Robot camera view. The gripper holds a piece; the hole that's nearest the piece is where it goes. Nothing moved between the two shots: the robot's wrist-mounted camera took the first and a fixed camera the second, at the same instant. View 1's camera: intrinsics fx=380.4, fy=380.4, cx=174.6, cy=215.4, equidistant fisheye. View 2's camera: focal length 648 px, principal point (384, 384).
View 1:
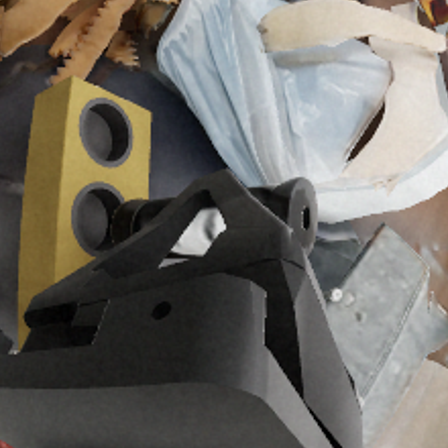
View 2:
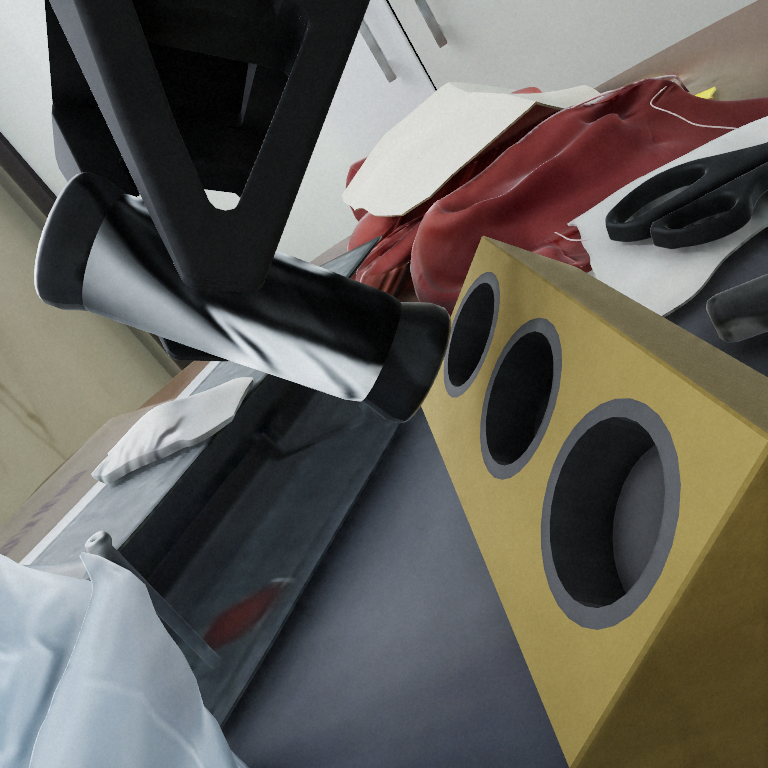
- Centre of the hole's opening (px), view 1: (102, 219)
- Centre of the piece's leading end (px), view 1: (133, 230)
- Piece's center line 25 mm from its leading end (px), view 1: (175, 227)
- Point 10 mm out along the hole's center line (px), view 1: (116, 217)
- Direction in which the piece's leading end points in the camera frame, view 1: [-0.74, 0.07, 0.67]
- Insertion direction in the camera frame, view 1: [-0.79, 0.07, 0.61]
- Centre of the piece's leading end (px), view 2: (425, 366)
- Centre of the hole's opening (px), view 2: (516, 397)
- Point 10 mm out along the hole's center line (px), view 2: (477, 387)
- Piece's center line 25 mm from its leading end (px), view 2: (325, 330)
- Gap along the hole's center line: 21.4 mm
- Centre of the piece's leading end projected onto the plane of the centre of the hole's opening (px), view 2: (507, 389)
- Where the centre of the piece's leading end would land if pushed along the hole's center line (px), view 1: (102, 232)

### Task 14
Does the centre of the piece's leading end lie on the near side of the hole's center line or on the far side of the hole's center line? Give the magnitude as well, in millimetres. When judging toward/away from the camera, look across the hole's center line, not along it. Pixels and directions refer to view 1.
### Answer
0.4 mm to the near side

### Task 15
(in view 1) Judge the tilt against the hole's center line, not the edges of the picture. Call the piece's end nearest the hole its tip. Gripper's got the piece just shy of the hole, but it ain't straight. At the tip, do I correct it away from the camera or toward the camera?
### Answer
Toward

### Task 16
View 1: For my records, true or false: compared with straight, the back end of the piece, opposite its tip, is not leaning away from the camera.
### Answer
True

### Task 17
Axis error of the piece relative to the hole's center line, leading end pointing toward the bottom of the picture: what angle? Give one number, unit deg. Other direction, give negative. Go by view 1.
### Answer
0

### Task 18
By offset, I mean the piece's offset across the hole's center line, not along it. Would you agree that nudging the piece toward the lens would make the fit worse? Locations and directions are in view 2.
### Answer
No

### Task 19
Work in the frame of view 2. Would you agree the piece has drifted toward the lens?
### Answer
No
